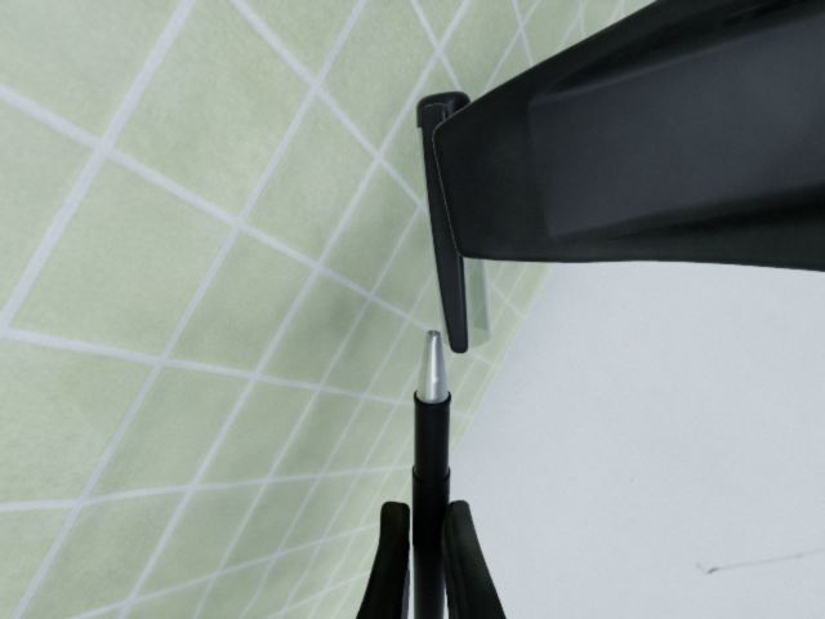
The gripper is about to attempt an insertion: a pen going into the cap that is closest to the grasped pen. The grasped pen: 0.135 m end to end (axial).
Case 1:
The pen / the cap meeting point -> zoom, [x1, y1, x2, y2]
[340, 250, 530, 440]
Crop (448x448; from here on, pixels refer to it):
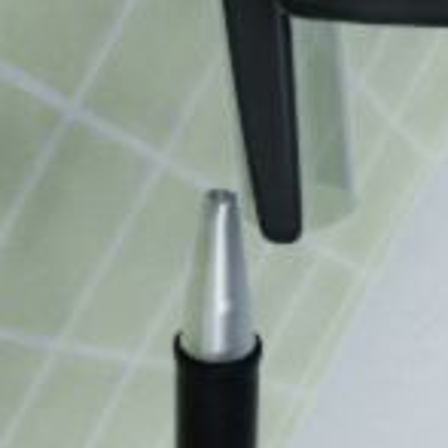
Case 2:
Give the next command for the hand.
Swing the pen's back end 7.7 degrees right, pivoting on its leading end. Shift the pen 6.6 mm right and 5.2 mm towards the camera. Then guide it straight in.
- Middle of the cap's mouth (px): x=298, y=205
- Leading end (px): x=220, y=194
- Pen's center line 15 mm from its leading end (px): x=217, y=338
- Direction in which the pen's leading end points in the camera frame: [0.00, -0.93, -0.38]
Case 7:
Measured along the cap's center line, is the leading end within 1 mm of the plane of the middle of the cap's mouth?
Yes
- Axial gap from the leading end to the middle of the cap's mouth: 0.5 mm
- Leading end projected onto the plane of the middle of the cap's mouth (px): x=219, y=189
